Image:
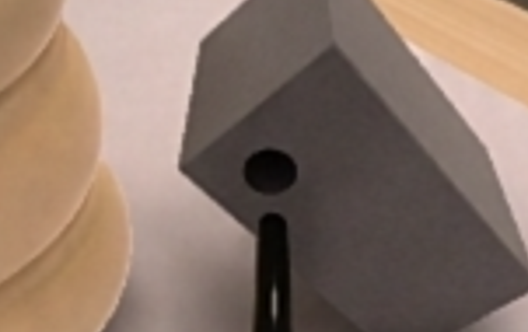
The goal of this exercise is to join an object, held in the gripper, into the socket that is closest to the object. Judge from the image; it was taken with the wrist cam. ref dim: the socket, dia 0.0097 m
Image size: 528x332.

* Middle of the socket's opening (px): [270, 172]
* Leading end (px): [272, 218]
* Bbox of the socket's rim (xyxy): [242, 148, 297, 194]
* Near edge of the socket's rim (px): [270, 148]
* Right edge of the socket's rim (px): [297, 172]
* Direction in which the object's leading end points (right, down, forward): [-0.02, -0.69, 0.72]
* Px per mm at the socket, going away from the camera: 4.8
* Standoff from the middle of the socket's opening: 0.0038 m
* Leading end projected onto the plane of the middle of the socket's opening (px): [272, 205]

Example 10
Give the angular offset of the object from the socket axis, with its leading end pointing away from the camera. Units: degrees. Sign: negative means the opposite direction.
1

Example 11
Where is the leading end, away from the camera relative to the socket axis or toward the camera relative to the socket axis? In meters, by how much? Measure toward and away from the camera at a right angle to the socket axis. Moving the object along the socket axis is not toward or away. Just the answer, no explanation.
0.0072 m away

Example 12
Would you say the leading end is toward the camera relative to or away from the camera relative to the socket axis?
Away

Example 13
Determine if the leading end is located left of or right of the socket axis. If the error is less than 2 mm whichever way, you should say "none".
none
